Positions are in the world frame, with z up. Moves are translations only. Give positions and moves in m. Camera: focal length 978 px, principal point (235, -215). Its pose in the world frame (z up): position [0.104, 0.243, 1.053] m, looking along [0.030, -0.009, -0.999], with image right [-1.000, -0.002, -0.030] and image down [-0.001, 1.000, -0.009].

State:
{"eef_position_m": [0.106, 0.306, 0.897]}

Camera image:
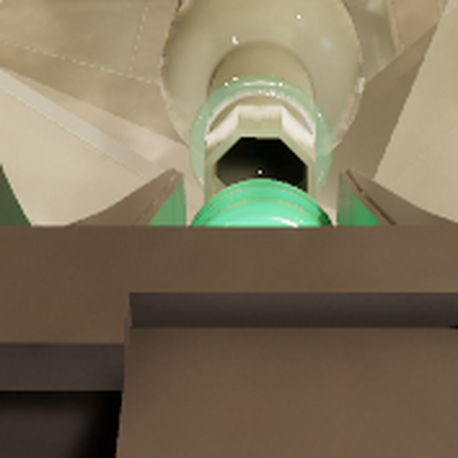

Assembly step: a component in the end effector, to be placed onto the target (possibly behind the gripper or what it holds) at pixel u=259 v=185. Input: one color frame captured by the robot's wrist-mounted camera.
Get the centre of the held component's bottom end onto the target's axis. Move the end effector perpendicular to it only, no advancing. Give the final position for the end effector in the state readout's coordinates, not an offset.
[0.106, 0.298, 0.897]
